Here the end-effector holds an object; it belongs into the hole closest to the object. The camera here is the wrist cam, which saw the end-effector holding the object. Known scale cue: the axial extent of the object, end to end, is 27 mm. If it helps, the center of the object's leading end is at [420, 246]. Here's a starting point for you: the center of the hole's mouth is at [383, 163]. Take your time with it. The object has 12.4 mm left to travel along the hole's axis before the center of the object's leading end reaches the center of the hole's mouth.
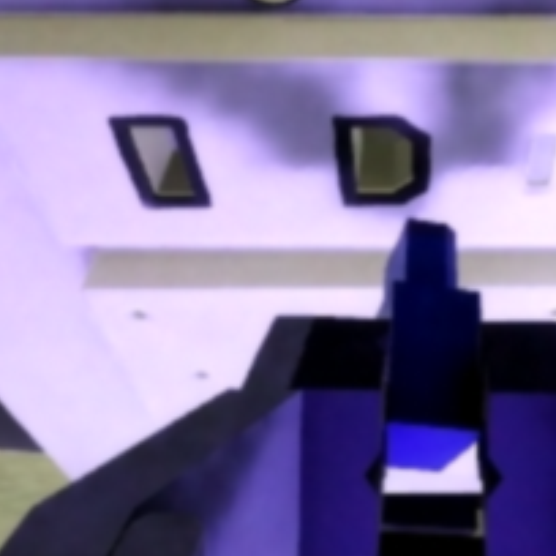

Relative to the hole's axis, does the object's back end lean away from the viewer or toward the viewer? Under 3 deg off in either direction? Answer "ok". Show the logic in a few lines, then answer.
Leading end at [420, 246]
20 mm back along its center line: [416, 389]
If it were straight, that would be at [419, 383]
The difference has a component of 6.3 px away from the viewer
At about 3.21 px/mm, that's 6.3 / 3.21 = 2.0 mm
Its back end leans asin(2.0 / 20) = 6° that way, so its leading end points toward the viewer
Final answer: away
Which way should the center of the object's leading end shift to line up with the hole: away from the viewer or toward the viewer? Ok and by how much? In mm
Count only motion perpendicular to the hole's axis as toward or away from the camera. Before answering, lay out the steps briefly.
Leading end at [420, 246], hole at [383, 163]
Gap along the axis ≈ 12.4 mm
Pushed straight in, it lands at [421, 180]
Its miss has a component of 15.9 px away from the viewer
Scale that way ≈ 3.65 px/mm
Offset = 15.9 / 3.65 = 4.4 mm
Final answer: toward, 4.4 mm
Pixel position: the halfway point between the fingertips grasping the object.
[434, 366]
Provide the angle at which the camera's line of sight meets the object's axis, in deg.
64 deg
